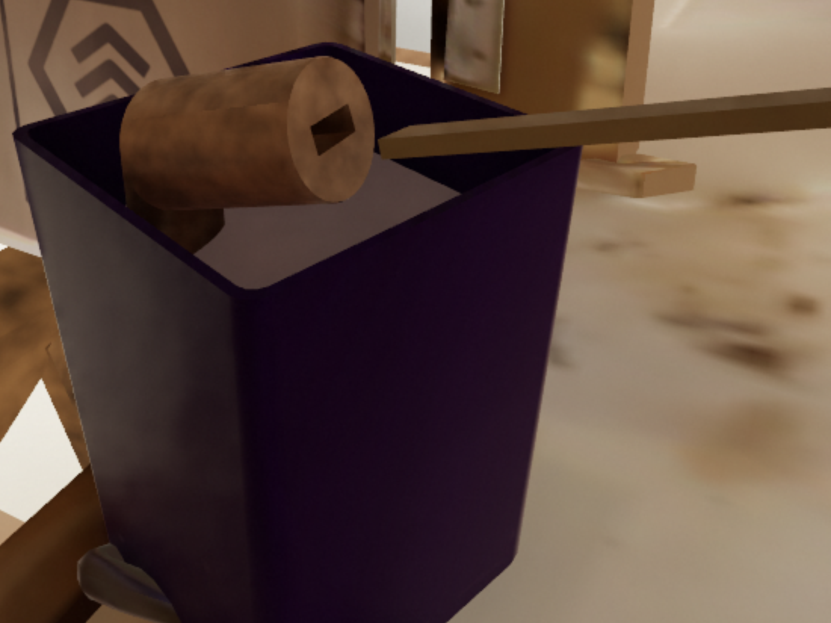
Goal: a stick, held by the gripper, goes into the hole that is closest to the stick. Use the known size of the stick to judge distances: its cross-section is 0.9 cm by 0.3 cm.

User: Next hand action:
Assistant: Twist the stick 7.8° counterclockwise, as seen from its rear end. Move the stick 0.003 m up in the image and 0.001 m away from the camera. Then slide it straight in.
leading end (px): (396, 142)
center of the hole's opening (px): (333, 129)
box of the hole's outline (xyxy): [309, 103, 355, 156]
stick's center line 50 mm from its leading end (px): (740, 114)
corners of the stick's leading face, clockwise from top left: (377, 139), (410, 125), (413, 144), (381, 159)
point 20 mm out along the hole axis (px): (444, 118)
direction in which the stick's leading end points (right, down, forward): [-0.85, 0.10, 0.51]
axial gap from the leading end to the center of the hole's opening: 0.012 m
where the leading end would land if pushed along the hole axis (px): (331, 147)
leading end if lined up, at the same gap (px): (398, 123)
